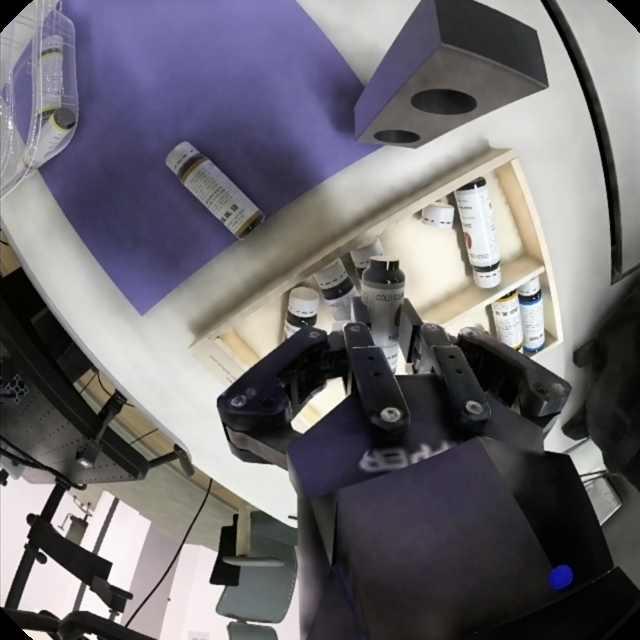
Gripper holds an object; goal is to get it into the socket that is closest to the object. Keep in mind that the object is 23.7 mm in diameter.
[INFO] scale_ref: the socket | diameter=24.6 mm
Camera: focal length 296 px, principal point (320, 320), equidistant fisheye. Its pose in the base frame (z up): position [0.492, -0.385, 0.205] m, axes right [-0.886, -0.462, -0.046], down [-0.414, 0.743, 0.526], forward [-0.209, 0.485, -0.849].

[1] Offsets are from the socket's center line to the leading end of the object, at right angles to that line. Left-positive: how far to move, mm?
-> -5 mm

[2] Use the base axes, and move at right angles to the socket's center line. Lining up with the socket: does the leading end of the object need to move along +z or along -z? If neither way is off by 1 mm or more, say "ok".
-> +z

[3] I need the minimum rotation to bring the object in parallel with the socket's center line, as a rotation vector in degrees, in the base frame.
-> [3, 2, -1]

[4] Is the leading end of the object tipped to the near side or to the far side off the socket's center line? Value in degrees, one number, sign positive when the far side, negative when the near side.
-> -4

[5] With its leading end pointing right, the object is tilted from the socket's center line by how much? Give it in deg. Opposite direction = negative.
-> 0

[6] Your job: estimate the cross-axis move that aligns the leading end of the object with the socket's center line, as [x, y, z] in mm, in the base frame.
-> [-3.8, -2.9, 3.4]

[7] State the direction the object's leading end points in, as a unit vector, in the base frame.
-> [0.48, -0.86, -0.16]

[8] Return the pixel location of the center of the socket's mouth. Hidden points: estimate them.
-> (396, 137)

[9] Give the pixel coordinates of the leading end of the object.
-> (384, 258)

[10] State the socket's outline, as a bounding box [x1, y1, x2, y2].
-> [373, 129, 420, 143]

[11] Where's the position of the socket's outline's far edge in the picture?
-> (396, 143)

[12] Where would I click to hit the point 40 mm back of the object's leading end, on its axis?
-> (380, 327)

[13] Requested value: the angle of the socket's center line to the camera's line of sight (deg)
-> 73°

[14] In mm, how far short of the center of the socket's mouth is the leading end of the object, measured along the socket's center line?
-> 66 mm

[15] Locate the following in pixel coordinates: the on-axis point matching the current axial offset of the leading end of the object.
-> (394, 259)

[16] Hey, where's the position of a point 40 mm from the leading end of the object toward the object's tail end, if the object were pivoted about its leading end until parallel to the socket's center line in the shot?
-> (380, 328)

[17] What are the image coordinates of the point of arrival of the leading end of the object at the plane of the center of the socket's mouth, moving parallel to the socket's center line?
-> (386, 138)
